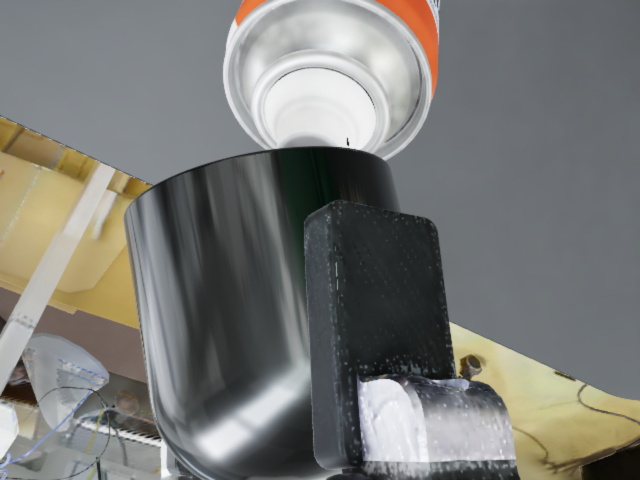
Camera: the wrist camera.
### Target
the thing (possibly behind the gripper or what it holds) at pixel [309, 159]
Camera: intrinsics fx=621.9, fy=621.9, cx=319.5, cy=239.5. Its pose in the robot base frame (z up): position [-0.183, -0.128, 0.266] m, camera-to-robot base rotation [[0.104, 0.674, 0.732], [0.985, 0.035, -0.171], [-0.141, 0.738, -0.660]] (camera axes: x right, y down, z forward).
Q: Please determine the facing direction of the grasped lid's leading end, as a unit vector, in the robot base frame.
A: [-0.48, -0.28, -0.83]

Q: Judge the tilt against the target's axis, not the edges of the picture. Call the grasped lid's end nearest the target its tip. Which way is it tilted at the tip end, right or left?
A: left

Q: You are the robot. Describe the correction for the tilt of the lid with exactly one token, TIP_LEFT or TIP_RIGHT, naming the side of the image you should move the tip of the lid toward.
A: TIP_RIGHT

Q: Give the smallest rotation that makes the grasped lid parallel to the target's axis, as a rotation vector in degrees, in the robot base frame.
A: [17, -29, 0]

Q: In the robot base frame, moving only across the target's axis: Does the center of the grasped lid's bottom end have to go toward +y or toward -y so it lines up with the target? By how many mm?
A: 7.3 mm +y

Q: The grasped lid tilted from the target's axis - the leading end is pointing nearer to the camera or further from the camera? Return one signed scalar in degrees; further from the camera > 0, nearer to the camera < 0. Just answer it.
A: -23.9

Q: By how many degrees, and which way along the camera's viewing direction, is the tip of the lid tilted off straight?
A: 23.9° toward the camera
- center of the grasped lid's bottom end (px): [261, 203]
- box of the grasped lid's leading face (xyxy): [123, 145, 391, 244]
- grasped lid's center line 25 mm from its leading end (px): [285, 327]
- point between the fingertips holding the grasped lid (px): [279, 251]
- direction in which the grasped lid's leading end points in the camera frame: [-0.21, -0.95, 0.24]
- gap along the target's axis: 15.1 mm
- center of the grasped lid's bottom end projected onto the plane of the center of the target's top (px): [275, 154]
